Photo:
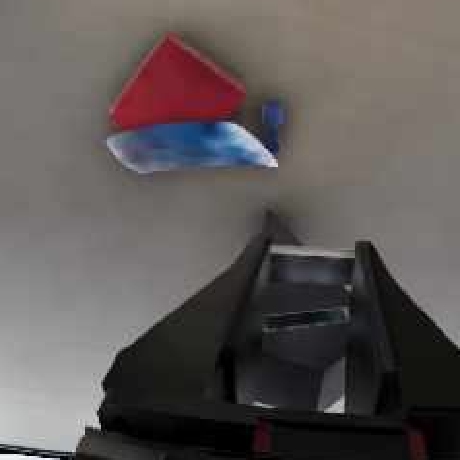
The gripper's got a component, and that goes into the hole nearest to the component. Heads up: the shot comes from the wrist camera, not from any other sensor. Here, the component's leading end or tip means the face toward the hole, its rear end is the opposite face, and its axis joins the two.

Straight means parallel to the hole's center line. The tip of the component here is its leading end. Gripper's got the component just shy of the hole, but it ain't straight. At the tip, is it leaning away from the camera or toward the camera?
Toward
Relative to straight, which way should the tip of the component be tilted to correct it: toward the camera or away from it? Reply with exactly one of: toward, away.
away
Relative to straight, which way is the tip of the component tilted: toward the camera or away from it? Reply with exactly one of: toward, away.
toward
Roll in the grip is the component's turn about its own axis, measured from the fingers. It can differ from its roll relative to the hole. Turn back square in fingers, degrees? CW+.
+6°
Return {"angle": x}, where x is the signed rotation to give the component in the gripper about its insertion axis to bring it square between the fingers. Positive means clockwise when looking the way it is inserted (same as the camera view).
{"angle": 6}
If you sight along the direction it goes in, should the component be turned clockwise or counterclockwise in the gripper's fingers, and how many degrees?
Clockwise, 6 degrees
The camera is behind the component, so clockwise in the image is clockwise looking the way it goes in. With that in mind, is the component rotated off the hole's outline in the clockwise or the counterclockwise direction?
It's rotated off in the clockwise direction.
